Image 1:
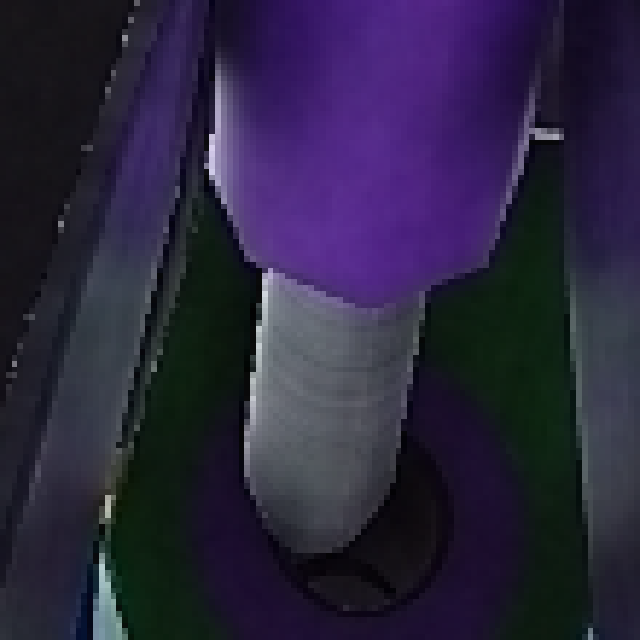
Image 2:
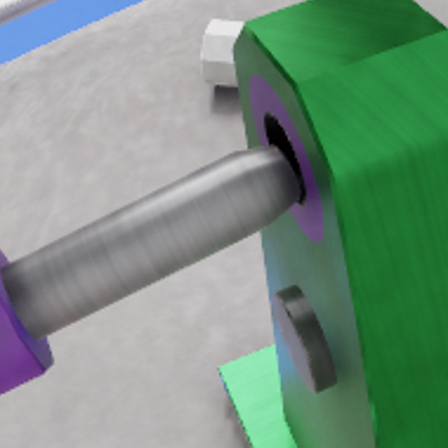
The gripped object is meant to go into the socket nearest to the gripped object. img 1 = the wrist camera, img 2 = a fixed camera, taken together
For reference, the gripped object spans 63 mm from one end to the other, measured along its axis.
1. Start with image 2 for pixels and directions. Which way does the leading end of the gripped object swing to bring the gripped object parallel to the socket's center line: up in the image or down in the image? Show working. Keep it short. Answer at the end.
Leading end at (287, 171)
20 mm back along its center line: (102, 262)
If it were straight, that would be at (96, 250)
The difference has a component of 13.8 px down in the image
At about 10.45 px/mm, that's 13.8 / 10.45 = 1.3 mm
Its back end leans asin(1.3 / 20) = 4° that way, so its leading end points up in the image
=> Down
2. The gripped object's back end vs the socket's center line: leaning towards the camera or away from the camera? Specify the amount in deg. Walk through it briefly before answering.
If it were straight, the gripped object would be seen about 77° from end-on
It's seen about 79° from end-on
Its back end leans 79 - 77 = 2° away from the camera, so its leading end points towards the camera
=> 2° away
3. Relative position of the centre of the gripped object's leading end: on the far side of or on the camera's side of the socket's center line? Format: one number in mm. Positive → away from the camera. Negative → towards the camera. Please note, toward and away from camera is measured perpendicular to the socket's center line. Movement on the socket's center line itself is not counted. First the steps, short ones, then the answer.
Image 2: leading end at (287, 171), socket at (285, 158)
Image 1: leading end at (313, 500), socket at (359, 515)
Let g be the gap along the axis, d the offset away from image 2's camera, and s the offset downward in image 2
s ≈ 1.2 mm
In image 2 it looks 0.3 mm out along the axis: 0.97 g + 0.23 d = 0.3
In image 1 it looks -2.5 mm across the axis (right is positive): 0.85 d - 0.52 s = -2.5
Solving: g = 0.8 mm, d = -2.2 mm
=> -2.2
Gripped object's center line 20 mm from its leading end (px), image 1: (346, 278)
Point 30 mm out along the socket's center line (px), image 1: (413, 212)
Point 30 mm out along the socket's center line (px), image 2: (7, 274)
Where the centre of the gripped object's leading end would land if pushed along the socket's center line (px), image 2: (295, 167)
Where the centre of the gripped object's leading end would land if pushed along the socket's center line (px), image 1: (312, 507)
